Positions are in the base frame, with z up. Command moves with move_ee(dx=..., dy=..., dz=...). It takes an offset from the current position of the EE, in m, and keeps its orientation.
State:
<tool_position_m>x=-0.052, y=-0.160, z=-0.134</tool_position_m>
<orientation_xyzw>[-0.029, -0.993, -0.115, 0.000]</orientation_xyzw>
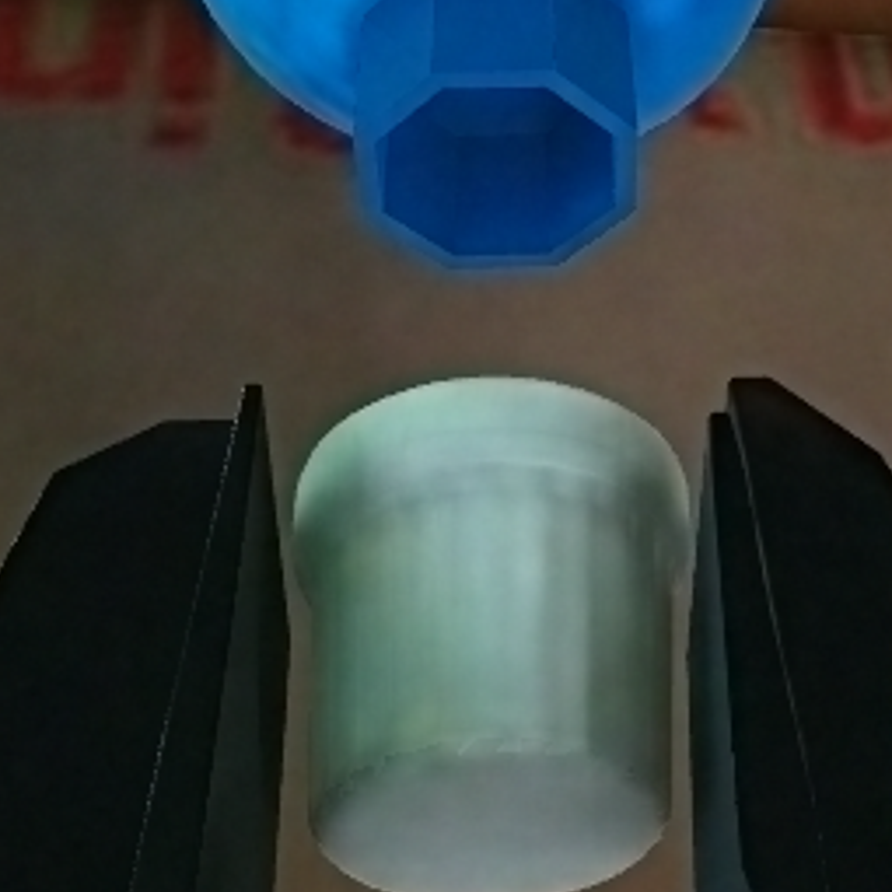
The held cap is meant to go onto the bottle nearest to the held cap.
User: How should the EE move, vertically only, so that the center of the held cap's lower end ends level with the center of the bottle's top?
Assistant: move_ee(dx=0.000, dy=0.000, dz=-0.018)
